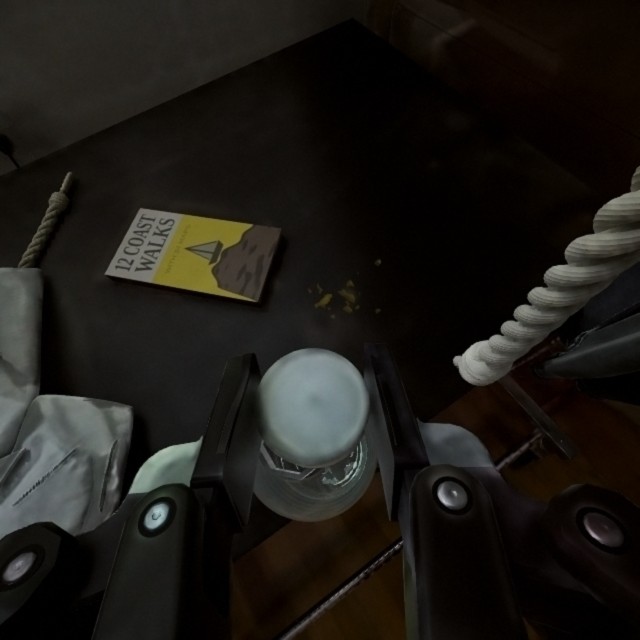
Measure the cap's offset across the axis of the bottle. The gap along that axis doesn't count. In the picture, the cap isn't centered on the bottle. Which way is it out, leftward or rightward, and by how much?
Rightward, 7 mm
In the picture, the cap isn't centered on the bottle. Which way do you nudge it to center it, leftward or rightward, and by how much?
Leftward, 7 mm
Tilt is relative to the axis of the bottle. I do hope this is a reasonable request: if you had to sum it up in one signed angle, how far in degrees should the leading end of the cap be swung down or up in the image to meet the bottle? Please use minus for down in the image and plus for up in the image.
+4°
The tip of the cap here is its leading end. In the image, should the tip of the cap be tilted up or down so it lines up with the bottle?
up
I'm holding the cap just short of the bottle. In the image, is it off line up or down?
up
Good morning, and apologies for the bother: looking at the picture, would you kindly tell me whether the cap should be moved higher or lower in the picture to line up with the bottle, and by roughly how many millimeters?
Lower, by 6 mm
